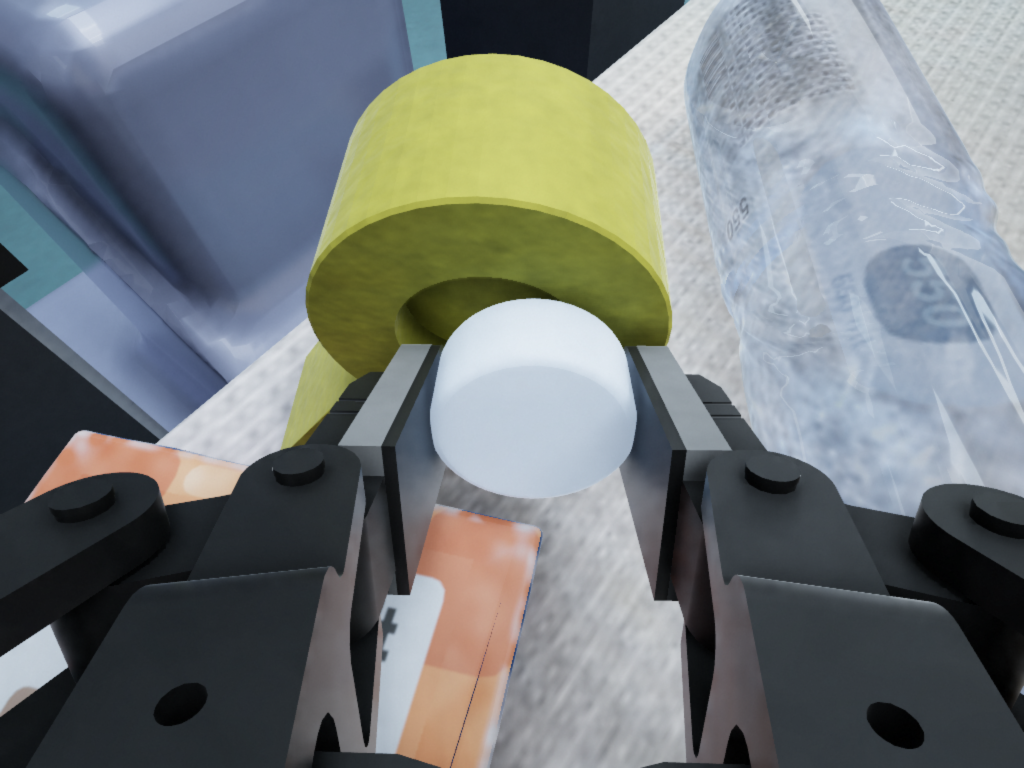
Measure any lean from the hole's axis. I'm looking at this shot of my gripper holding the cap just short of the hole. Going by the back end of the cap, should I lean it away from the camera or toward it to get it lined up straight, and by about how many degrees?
Away from the camera, 17°
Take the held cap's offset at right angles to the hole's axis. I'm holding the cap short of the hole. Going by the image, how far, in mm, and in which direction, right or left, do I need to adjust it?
7.9 mm, left
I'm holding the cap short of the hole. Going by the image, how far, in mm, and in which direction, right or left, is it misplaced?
7.9 mm, right
